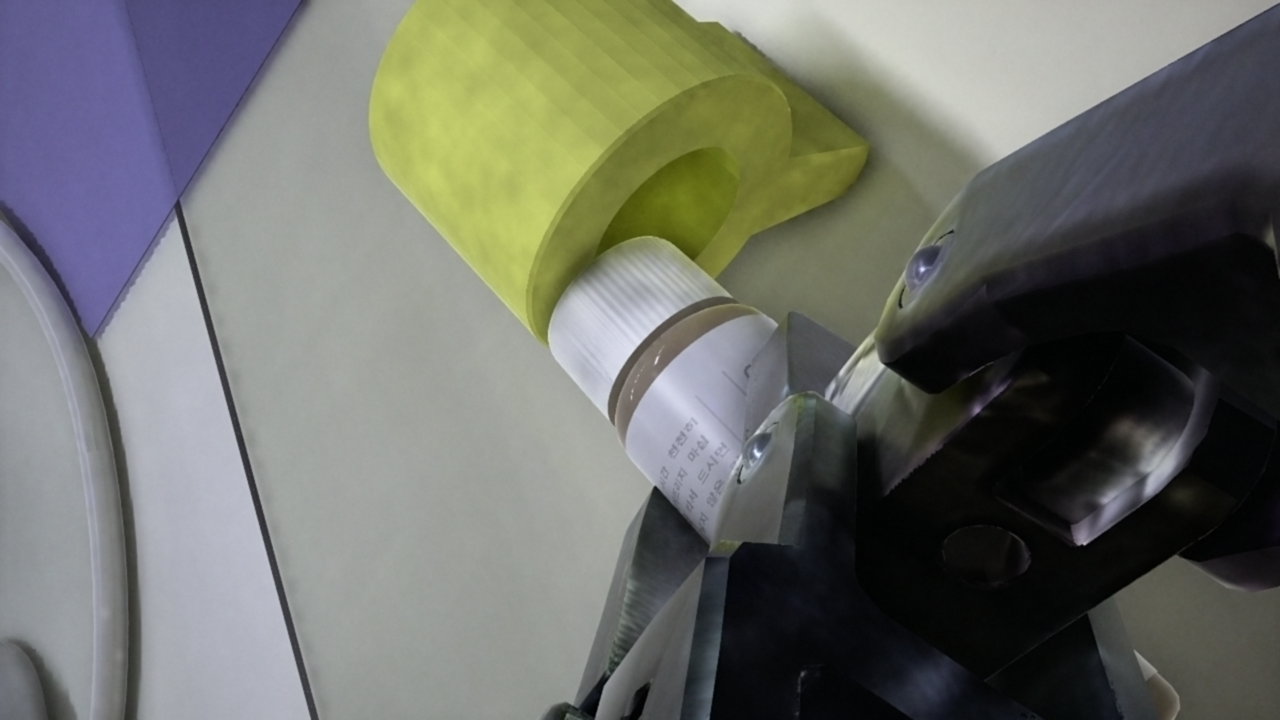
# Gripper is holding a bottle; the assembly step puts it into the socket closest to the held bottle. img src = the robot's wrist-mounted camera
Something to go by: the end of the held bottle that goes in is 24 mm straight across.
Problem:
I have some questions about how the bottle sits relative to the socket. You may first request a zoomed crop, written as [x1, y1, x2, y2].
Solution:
[350, 30, 840, 520]
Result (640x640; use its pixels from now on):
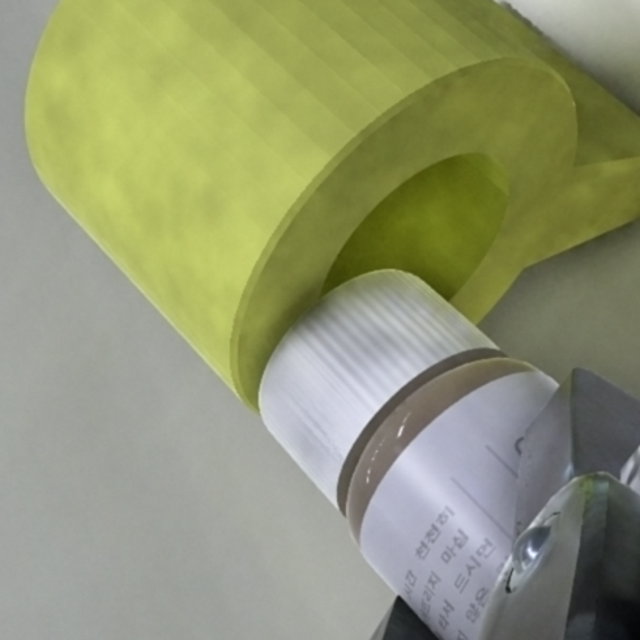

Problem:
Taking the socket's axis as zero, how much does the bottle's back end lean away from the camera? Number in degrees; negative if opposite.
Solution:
-4.5

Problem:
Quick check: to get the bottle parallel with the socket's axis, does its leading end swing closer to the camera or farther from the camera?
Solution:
Closer

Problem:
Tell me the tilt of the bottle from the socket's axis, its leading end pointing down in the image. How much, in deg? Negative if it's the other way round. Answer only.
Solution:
+0.5

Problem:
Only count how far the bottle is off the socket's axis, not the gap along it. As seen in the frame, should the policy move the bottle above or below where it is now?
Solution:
Above

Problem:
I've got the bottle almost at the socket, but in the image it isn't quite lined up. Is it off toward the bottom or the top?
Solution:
bottom
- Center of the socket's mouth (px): (415, 257)
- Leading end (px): (342, 352)
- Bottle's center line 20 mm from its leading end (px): (474, 485)
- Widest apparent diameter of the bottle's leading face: 214 px
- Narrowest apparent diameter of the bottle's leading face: 113 px
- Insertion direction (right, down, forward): [-0.63, -0.66, 0.41]
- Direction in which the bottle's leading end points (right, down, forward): [-0.61, -0.63, 0.48]
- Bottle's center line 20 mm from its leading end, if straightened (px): (478, 490)
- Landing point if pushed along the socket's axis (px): (332, 342)
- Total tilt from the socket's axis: 4.5 deg
